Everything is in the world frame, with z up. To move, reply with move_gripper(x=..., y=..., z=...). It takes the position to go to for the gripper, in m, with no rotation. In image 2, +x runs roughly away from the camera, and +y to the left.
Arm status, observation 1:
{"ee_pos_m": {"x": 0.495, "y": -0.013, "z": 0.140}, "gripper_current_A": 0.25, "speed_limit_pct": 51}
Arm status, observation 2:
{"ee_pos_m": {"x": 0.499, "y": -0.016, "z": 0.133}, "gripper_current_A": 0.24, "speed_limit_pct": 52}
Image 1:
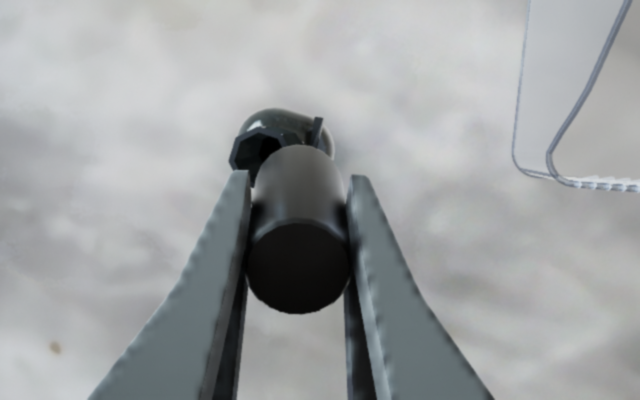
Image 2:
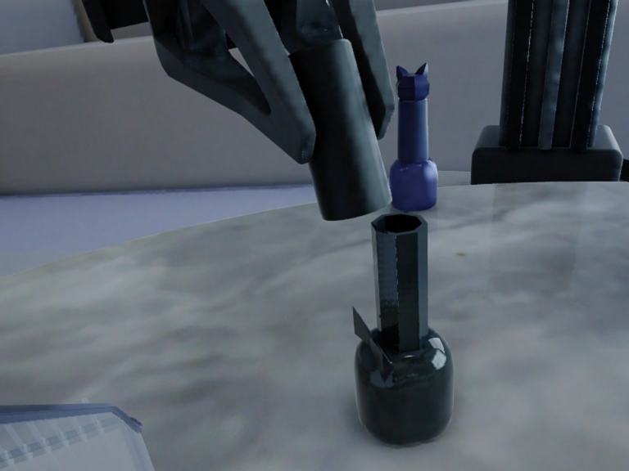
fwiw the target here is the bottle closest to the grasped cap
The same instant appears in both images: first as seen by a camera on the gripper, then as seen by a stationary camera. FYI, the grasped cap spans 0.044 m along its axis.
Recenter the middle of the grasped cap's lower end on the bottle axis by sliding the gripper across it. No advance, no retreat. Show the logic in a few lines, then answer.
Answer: Now at {"x": 0.499, "y": -0.016, "z": 0.133}
Move by {"x": -0.002, "y": -0.012, "z": 0.000}
x: 0.499 - 0.002 = 0.497
y: -0.016 - 0.012 = -0.028
z: 0.133 + 0.000 = 0.133
So: move_gripper(x=0.497, y=-0.028, z=0.133)

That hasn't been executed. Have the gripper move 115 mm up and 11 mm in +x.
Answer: move_gripper(x=0.510, y=-0.016, z=0.248)
